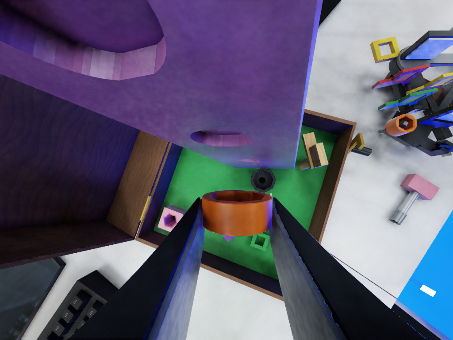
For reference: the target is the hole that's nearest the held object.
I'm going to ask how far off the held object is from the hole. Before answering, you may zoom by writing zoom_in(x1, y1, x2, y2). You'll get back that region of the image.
zoom_in(150, 20, 370, 240)
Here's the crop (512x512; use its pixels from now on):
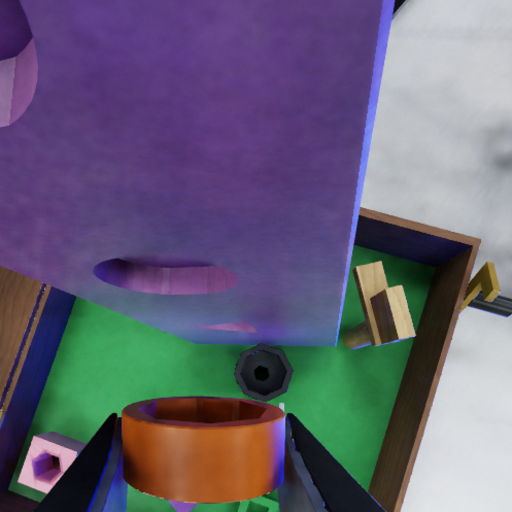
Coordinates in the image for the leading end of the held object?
[202, 408]
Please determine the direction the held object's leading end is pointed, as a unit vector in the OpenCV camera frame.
[0.00, -1.00, -0.05]
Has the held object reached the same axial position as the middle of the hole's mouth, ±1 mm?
No
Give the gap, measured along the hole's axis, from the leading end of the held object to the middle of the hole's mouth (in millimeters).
30 mm
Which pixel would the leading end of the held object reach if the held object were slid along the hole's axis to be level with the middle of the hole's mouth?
[210, 264]
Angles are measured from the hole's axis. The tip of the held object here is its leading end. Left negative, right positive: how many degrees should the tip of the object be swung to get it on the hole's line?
3°
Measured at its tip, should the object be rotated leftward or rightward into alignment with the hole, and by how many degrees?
Rightward, 3°
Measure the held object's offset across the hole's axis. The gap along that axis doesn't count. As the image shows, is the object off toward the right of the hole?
Yes
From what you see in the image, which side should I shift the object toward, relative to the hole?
The left
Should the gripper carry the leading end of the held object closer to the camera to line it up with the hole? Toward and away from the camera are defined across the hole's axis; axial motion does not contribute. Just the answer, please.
No
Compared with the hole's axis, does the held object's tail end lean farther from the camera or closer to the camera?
Farther
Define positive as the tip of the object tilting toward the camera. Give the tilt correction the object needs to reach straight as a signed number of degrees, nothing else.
-8
